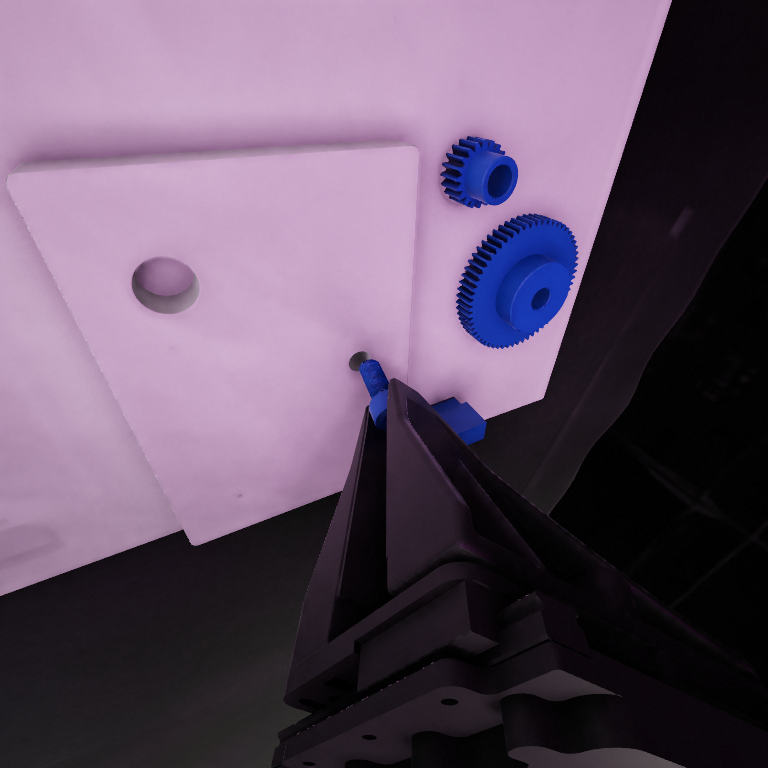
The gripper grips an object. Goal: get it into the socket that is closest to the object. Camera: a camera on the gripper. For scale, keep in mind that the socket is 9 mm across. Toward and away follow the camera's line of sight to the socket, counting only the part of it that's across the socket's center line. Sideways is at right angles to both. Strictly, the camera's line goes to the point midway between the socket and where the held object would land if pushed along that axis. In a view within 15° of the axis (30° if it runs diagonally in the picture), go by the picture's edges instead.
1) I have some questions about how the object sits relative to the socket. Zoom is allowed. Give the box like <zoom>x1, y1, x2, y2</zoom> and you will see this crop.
<zoom>310, 310, 420, 420</zoom>
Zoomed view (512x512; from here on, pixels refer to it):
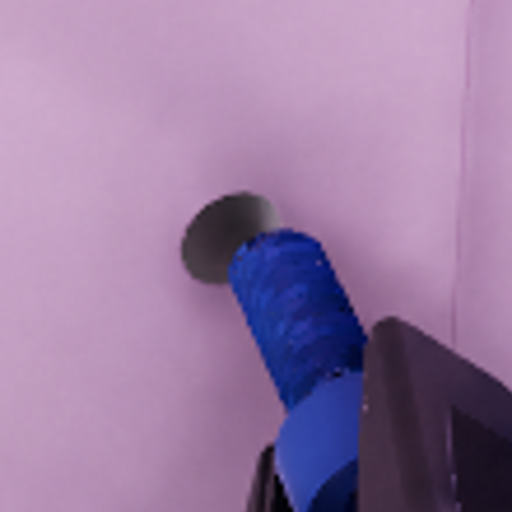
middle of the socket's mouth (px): [232, 240]
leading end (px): [275, 264]
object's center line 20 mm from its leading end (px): [352, 428]
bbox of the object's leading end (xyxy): [228, 224, 322, 302]
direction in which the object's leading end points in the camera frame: [-0.32, -0.65, 0.69]
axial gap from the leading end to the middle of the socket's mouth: 7 mm
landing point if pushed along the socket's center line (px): [240, 219]
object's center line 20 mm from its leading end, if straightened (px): [385, 403]
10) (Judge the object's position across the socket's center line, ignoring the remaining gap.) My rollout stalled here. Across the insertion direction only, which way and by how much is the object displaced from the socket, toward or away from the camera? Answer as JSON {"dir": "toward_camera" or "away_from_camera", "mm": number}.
{"dir": "toward_camera", "mm": 1}
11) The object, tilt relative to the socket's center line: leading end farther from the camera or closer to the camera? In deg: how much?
closer, 0.9°
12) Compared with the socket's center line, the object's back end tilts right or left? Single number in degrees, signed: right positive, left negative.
-9.0
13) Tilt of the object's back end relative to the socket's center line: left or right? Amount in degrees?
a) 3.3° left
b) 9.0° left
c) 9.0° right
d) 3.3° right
b
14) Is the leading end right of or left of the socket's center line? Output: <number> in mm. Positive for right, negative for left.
2
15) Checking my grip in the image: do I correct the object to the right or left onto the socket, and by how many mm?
Left, 2 mm
